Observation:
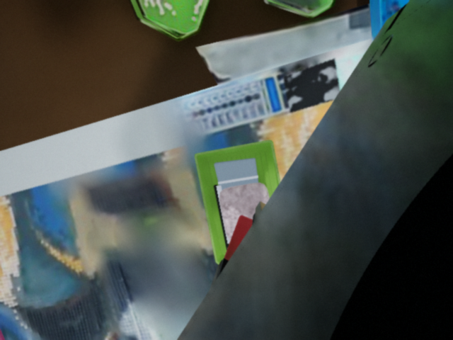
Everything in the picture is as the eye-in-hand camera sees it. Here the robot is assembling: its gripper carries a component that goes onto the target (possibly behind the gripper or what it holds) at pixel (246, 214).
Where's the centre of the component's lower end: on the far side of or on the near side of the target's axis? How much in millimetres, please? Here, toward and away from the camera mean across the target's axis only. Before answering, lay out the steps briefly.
Leading end at (256, 246), target at (246, 214)
Gap along the axis ≈ 50.0 mm
Pushed straight on, it lands at (260, 212)
Its miss has a component of 5.1 px to the near side
Scale that way ≈ 1.57 px/mm
Offset = 5.1 / 1.57 = 3.2 mm
So: near side, 3.2 mm

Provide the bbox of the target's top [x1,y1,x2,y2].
[218, 185, 273, 242]

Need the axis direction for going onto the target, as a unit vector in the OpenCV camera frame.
[0.14, -0.18, 0.97]

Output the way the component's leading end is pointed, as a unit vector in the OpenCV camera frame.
[0.14, -0.15, 0.98]
